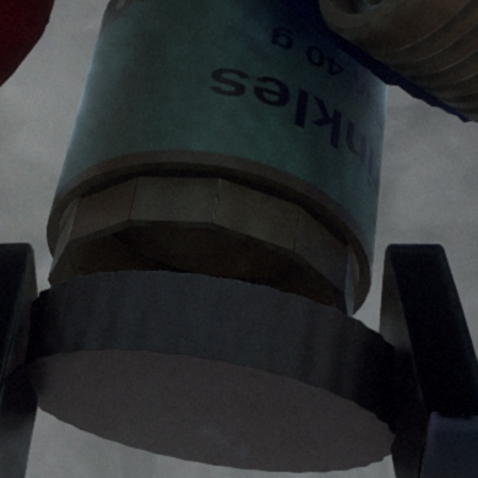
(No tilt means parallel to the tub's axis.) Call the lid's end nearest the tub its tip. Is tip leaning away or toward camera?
toward

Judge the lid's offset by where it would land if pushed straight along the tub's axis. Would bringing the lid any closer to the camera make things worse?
Yes

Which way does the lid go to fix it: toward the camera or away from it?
Away from the camera, 7 mm.

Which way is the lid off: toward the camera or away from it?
Toward the camera, 7 mm.

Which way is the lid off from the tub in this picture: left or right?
right

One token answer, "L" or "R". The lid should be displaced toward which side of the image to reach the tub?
L

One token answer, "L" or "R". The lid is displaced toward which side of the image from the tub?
R
